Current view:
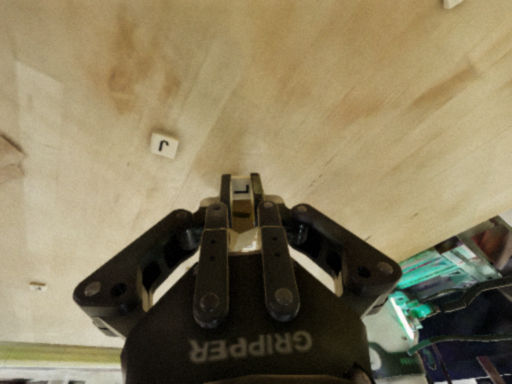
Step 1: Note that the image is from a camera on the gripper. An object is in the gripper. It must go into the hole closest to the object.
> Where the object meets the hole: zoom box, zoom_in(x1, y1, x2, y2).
zoom_in(180, 140, 280, 240)
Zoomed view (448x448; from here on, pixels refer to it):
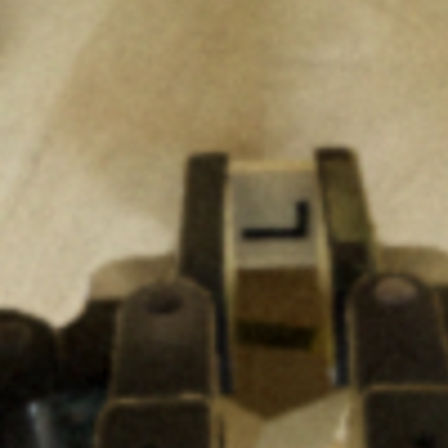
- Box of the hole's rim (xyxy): [208, 315, 319, 353]
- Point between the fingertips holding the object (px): (275, 197)
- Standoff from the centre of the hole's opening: 1.29 cm

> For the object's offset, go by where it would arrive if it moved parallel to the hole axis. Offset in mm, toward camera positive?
-5.7 mm

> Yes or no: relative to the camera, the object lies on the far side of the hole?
Yes

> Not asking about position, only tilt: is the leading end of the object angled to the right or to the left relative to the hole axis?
Right

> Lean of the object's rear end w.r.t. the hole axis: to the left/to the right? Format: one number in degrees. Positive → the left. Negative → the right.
16
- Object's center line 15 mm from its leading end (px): (275, 186)
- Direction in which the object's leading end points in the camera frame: [0.00, 0.87, 0.49]
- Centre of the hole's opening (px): (264, 334)

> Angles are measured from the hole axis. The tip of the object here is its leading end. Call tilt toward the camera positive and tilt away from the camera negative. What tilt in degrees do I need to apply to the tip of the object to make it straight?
-12°

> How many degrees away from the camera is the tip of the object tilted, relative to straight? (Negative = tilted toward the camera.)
-12°
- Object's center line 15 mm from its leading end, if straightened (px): (296, 200)
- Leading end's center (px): (278, 262)
